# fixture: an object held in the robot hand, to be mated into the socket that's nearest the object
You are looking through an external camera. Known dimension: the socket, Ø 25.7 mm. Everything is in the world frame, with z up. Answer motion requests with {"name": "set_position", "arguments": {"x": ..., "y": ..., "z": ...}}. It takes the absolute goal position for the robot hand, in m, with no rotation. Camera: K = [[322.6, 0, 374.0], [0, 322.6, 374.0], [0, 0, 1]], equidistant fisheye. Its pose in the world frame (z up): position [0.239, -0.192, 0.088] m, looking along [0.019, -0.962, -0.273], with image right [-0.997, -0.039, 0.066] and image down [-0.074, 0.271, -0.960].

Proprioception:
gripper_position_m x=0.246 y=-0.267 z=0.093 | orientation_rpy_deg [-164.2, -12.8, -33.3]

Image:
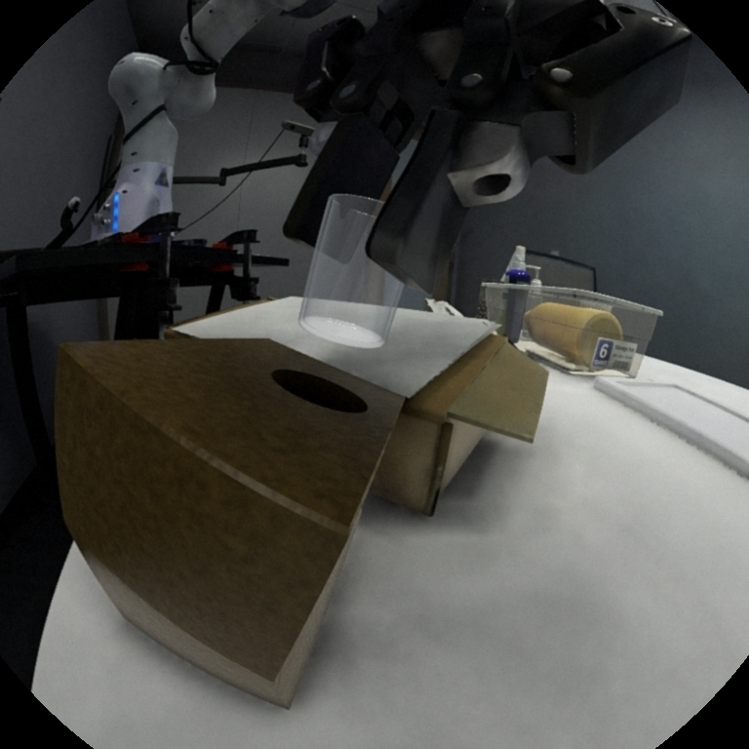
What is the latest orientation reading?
[-164.2, -12.8, -33.3]

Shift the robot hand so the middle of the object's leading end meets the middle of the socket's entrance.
{"name": "set_position", "arguments": {"x": 0.251, "y": -0.265, "z": 0.079}}
